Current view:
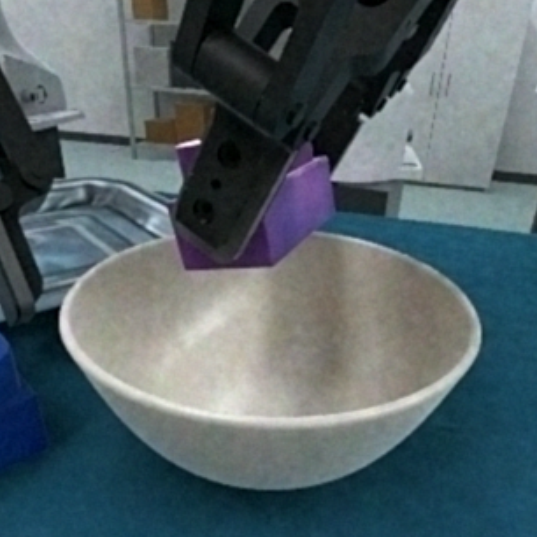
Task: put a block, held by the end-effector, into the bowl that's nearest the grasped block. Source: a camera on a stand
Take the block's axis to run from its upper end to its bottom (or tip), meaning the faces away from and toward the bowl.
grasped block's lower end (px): (269,239)
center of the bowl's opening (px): (274,291)
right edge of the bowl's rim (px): (462,298)
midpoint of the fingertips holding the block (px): (255,208)
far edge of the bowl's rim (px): (275,229)
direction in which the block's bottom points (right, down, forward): [0.17, 0.91, 0.39]
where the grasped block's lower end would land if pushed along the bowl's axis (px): (268,256)
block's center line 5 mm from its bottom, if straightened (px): (269,225)
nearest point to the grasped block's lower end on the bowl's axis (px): (275,273)
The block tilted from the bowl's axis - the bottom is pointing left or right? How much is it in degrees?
right, 13°
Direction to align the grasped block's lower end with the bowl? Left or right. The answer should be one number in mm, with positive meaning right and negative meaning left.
2.4
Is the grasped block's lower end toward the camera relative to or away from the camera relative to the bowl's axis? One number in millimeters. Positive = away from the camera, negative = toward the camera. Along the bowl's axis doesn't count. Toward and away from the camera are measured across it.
28.3
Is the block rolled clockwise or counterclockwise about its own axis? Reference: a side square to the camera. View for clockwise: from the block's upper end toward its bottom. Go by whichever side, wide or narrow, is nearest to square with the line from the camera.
clockwise
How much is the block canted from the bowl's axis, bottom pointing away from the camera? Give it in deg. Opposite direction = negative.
-6
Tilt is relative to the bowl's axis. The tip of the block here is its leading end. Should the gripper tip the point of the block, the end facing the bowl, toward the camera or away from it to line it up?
Away from it
